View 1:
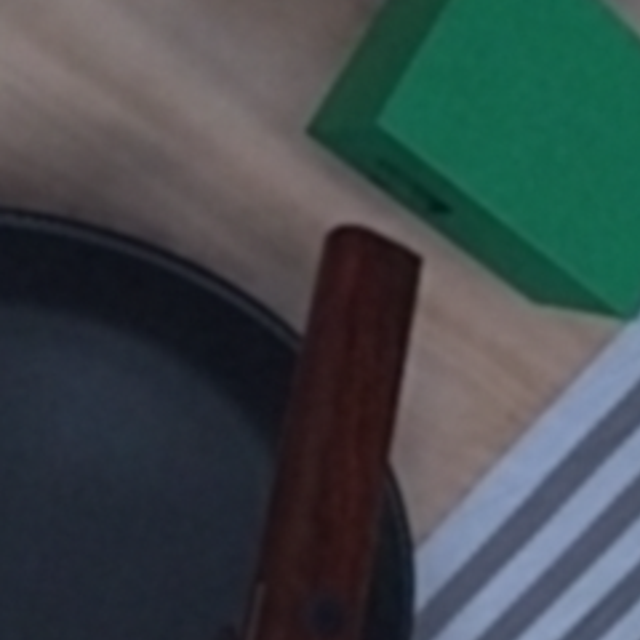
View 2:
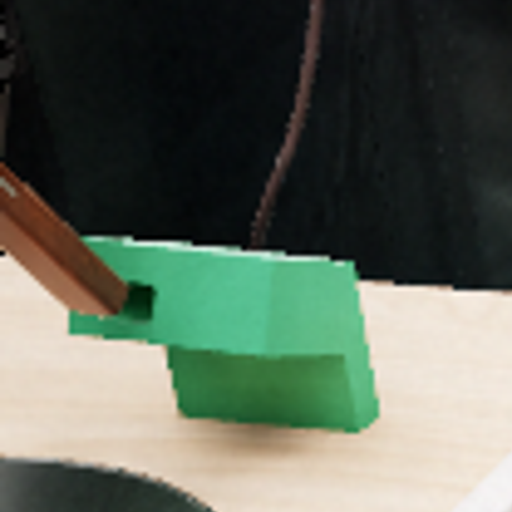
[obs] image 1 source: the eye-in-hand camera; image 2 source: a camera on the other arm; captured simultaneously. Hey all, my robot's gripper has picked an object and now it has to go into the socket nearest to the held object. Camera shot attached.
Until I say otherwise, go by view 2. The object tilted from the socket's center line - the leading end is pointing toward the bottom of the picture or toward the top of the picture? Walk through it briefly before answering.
Leading end at [96, 299]
30 mm back along its center line: [43, 248]
If it were straight, that would be at [17, 298]
The difference has a component of 50.6 px toward the top of the picture
At about 3.72 px/mm, that's 50.6 / 3.72 = 13.6 mm
Its rear end leans asin(13.6 / 30) = 27° that way, so its leading end points toward the bottom of the picture
So: Down
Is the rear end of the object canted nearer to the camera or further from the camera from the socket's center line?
Nearer
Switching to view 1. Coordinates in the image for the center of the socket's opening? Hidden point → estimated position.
[405, 186]
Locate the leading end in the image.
[371, 244]
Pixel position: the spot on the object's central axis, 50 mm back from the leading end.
[317, 533]
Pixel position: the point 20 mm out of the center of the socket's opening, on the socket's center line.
[347, 284]
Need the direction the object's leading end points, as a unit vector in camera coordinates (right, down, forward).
[0.18, -0.82, 0.55]
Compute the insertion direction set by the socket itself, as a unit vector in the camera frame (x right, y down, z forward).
[0.51, -0.84, 0.18]
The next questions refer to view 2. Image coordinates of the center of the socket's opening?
[125, 301]
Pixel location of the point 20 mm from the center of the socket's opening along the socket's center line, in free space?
[76, 300]
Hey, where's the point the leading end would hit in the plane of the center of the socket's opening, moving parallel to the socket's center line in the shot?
[125, 299]
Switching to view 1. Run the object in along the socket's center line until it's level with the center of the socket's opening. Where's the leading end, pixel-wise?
[406, 185]
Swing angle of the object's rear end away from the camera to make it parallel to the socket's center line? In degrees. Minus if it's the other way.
23
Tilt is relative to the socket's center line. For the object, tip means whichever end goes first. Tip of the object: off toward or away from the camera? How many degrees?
Away, 23°
